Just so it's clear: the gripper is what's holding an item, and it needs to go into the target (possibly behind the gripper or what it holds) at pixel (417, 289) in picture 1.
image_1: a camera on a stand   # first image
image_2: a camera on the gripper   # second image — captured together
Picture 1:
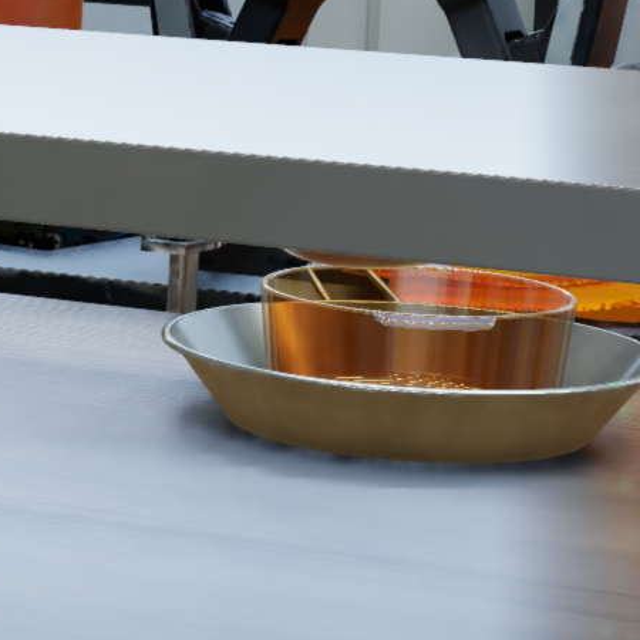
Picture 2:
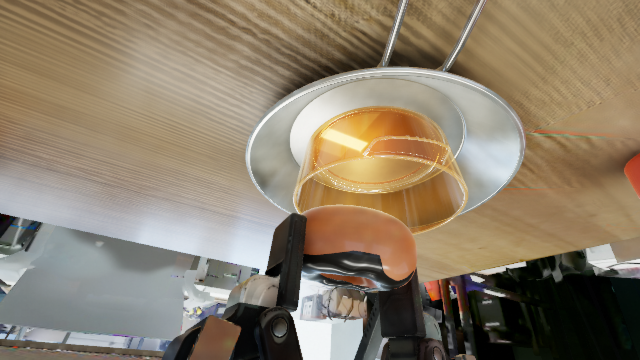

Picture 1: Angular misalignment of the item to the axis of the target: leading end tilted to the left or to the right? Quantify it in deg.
1.5° right
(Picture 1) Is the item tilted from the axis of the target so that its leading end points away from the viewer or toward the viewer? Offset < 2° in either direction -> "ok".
Away
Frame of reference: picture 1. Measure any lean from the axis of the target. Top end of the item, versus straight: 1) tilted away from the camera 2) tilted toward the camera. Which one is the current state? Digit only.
2
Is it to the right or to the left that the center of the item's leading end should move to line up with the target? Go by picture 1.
Right
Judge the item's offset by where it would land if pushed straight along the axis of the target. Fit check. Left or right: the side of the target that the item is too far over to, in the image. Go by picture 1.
Left
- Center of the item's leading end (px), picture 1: (369, 250)
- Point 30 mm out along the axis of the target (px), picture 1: (423, 181)
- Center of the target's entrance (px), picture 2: (375, 207)
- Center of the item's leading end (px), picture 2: (350, 221)
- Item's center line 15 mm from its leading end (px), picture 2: (348, 252)
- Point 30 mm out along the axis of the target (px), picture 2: (378, 266)
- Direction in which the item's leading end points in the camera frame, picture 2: [0.12, -0.89, 0.44]
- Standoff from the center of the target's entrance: 10.0 mm
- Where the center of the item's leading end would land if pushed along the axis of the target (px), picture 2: (350, 202)
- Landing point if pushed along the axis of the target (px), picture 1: (367, 286)
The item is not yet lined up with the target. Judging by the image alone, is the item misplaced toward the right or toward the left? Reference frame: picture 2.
Toward the left
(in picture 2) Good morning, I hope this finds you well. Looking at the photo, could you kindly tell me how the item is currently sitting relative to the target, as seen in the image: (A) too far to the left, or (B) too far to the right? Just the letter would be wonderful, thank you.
A
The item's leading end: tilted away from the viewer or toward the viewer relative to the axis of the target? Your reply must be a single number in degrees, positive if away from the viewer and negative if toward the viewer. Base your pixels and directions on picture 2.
-6.3
